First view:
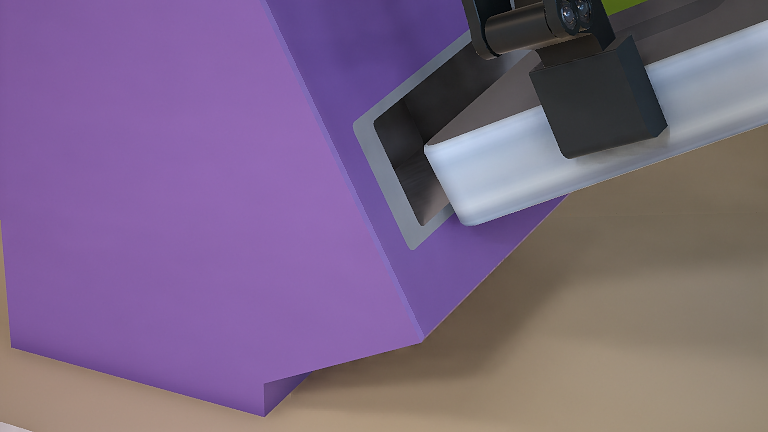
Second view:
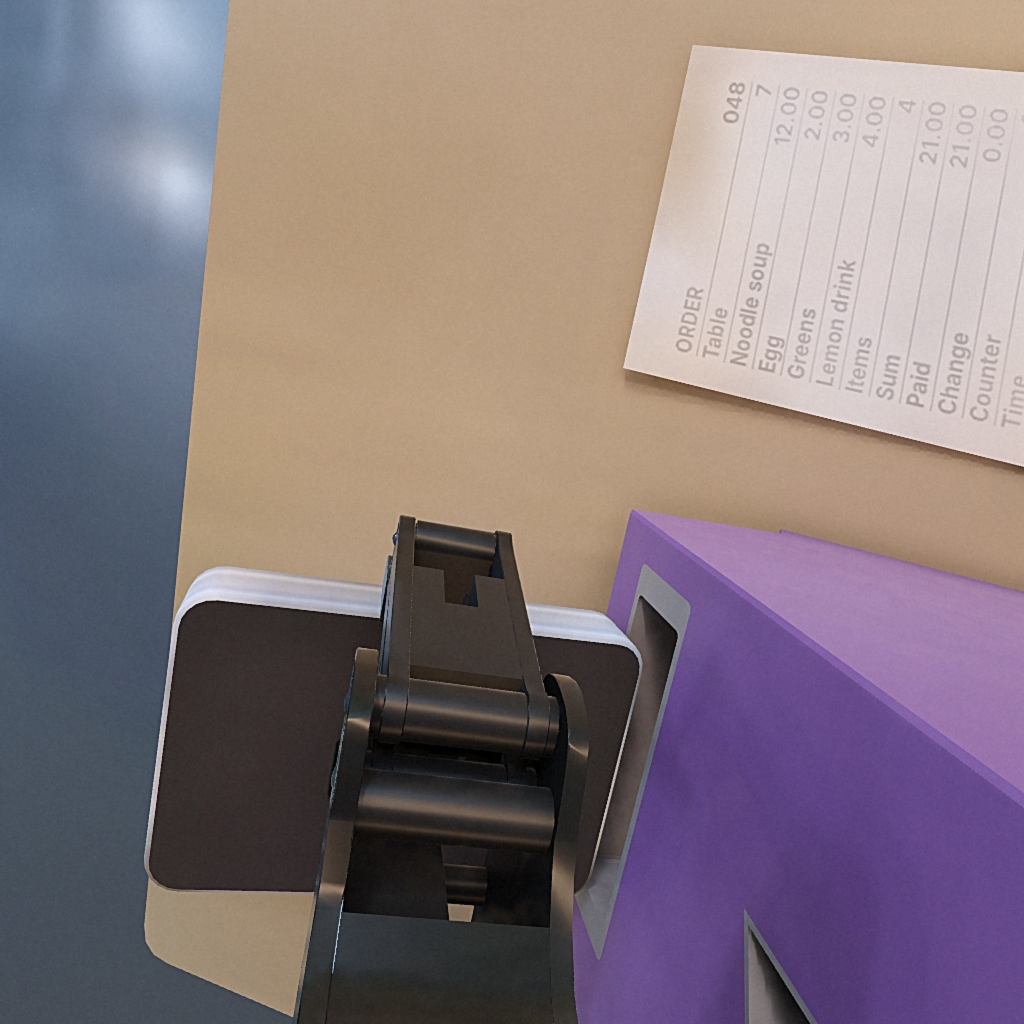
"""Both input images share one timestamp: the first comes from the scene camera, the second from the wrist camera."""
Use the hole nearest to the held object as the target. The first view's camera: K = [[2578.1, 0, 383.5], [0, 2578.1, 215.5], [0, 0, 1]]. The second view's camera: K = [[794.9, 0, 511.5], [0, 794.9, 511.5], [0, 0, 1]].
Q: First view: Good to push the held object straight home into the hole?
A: No. Swing the held object's tail end 2.6° toward the bottom of the picture, pivoting on its leading end. Shift the held object 5.9 mm toward the top of the picture and 5.3 mm toward the viewer. Then push it straight in.

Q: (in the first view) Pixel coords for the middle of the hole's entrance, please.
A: (470, 111)

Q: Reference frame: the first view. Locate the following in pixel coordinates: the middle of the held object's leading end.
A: (496, 134)

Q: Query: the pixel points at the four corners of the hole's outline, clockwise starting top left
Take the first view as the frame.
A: (371, 122), (515, 5), (558, 102), (421, 228)

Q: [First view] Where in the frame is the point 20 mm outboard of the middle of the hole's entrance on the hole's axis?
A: (554, 84)

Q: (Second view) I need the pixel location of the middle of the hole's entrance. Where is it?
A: (621, 756)

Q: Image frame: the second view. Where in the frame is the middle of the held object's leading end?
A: (604, 755)

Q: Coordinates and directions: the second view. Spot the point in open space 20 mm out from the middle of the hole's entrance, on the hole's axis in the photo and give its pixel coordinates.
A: (529, 748)

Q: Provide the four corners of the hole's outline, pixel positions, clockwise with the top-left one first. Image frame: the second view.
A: (639, 593), (679, 633), (602, 928), (575, 857)

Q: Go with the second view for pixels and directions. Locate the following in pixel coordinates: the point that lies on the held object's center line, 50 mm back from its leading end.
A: (372, 738)

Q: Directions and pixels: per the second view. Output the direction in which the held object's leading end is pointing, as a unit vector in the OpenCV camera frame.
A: [0.95, 0.15, 0.26]

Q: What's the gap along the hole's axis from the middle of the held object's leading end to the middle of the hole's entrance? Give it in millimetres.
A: 0.9 mm

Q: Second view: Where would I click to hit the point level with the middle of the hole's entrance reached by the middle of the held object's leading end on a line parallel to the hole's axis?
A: (608, 755)

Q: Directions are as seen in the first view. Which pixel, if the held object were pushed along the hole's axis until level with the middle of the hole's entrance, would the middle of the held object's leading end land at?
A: (492, 135)
